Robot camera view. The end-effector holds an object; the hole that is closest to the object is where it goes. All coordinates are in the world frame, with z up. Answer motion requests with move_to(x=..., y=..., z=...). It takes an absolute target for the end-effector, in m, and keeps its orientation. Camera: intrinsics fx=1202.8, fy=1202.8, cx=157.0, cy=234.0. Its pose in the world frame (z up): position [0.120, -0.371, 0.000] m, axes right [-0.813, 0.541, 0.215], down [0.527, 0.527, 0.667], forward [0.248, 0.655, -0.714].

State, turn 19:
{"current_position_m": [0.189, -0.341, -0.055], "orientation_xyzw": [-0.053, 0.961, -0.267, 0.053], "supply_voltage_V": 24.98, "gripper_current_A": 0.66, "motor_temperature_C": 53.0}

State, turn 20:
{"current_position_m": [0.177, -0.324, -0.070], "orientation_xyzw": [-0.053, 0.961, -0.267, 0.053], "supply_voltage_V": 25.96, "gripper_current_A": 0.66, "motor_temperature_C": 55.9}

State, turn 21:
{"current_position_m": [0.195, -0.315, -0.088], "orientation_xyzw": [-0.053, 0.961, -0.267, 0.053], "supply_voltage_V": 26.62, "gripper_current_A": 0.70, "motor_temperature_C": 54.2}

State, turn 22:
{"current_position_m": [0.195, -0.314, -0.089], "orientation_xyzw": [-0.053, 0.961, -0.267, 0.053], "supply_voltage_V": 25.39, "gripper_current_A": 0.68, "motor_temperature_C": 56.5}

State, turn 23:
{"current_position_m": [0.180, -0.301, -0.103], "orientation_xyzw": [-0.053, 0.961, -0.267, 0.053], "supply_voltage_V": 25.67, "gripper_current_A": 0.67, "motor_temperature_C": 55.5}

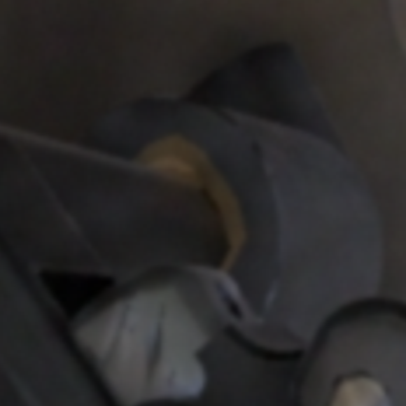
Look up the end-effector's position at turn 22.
[0.195, -0.314, -0.089]
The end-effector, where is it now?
[0.180, -0.301, -0.103]
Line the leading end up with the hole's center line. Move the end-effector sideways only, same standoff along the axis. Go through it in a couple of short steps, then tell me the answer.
Now at [0.180, -0.301, -0.103]
Move by [0.002, -0.001, -0.004]
x: 0.180 + 0.002 = 0.182
y: -0.301 - 0.001 = -0.302
z: -0.103 - 0.004 = -0.107
Final answer: move_to(x=0.182, y=-0.302, z=-0.107)
